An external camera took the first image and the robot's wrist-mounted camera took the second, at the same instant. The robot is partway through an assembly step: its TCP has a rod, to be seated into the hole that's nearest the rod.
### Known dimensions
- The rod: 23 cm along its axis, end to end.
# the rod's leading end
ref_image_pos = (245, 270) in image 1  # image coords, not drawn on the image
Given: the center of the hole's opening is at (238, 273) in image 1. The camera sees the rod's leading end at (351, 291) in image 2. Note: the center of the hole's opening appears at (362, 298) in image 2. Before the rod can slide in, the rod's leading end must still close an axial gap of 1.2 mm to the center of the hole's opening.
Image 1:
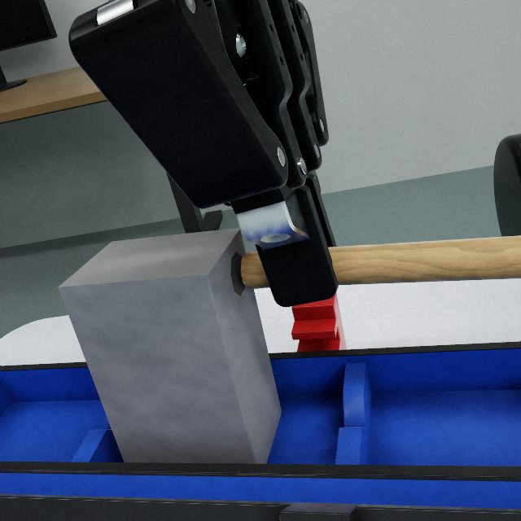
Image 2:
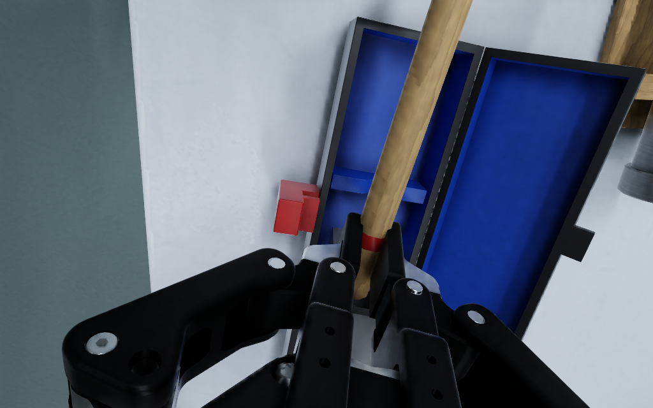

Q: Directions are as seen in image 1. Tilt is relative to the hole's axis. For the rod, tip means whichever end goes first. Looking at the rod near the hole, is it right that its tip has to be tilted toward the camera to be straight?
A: Yes

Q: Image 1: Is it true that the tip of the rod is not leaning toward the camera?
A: Yes

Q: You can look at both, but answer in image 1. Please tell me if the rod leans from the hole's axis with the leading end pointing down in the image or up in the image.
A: up

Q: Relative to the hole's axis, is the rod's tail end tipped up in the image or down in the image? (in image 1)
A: down

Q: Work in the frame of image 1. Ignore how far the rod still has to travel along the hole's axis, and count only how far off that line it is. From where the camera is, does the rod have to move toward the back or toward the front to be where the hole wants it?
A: front

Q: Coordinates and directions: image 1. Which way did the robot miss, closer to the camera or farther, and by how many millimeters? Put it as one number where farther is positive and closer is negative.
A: +5.0 mm

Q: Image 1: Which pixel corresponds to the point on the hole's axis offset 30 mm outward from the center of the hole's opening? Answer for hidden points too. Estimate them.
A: (323, 266)

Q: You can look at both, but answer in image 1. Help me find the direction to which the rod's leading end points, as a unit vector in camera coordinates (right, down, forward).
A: [-0.94, 0.05, 0.33]

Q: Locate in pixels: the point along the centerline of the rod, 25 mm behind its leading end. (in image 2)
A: (369, 239)

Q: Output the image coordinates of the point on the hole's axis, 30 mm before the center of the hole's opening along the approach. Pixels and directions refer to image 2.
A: (381, 234)

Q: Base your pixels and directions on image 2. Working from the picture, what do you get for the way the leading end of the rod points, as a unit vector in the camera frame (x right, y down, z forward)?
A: [-0.27, 0.91, 0.32]

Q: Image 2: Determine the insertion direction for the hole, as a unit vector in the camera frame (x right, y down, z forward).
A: [-0.21, 0.92, 0.33]

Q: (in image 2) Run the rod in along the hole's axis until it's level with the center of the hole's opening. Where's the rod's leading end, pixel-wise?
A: (351, 294)

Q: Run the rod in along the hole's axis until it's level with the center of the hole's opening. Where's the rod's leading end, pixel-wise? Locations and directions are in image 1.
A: (242, 270)

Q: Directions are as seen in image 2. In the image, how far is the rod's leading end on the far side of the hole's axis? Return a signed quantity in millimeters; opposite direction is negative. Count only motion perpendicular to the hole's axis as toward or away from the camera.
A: 0.1

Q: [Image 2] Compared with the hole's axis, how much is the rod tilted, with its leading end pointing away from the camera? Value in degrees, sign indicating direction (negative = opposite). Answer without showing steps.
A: -1

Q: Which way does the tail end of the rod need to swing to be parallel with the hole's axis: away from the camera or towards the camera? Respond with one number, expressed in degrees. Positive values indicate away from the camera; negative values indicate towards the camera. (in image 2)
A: -1
